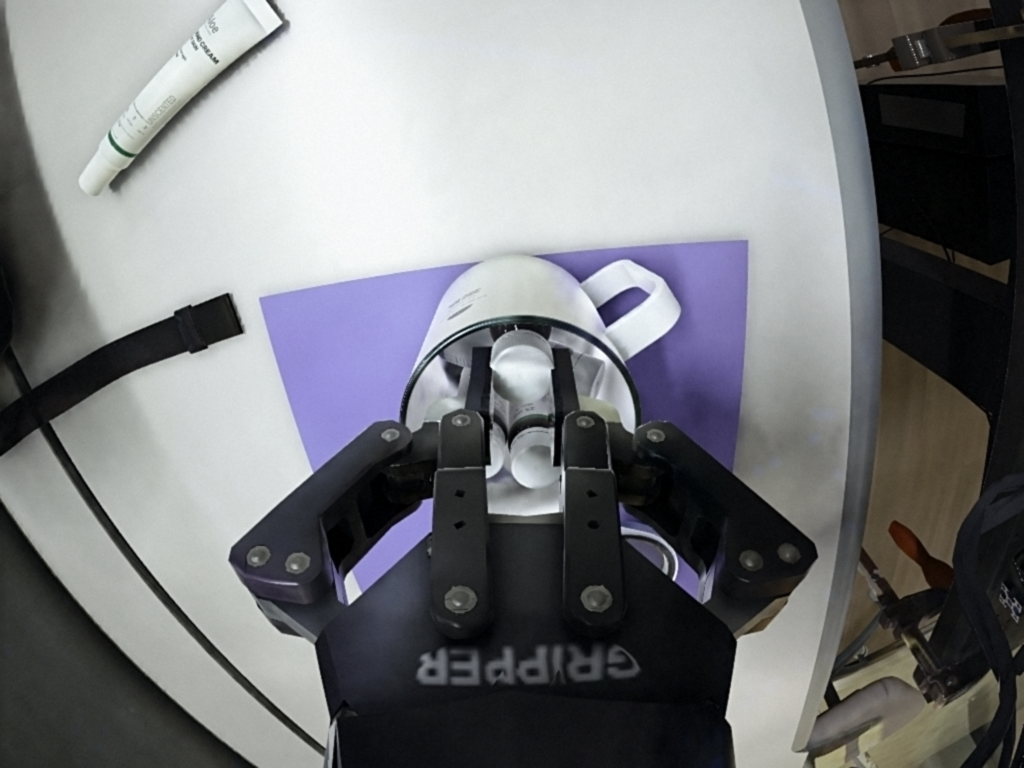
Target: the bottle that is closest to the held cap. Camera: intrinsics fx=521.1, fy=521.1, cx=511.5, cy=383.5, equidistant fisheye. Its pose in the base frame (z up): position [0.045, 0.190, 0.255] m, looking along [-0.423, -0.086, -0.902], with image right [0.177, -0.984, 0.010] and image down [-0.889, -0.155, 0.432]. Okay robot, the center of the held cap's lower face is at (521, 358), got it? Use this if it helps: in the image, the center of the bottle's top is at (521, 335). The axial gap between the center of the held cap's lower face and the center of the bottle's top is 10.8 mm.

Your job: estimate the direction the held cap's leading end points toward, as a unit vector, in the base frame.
[0.01, -0.01, -1.00]
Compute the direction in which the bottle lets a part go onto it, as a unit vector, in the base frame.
[0.00, 0.00, -1.00]
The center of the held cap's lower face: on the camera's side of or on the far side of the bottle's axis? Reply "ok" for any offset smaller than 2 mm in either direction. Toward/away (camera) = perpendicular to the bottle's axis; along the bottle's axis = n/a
Far side
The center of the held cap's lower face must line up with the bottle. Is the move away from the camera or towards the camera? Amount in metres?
Towards, 0.0045 m
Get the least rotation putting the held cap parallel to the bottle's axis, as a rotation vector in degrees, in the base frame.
[1, 1, 0]
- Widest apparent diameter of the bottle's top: 45 px
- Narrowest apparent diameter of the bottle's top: 42 px
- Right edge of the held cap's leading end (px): (553, 356)
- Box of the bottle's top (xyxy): [499, 313, 544, 356]
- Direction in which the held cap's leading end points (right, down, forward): [0.00, -0.44, 0.90]
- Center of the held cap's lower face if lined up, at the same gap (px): (522, 346)
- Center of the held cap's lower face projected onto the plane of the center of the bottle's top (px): (520, 347)
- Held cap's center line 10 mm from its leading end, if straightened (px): (522, 370)
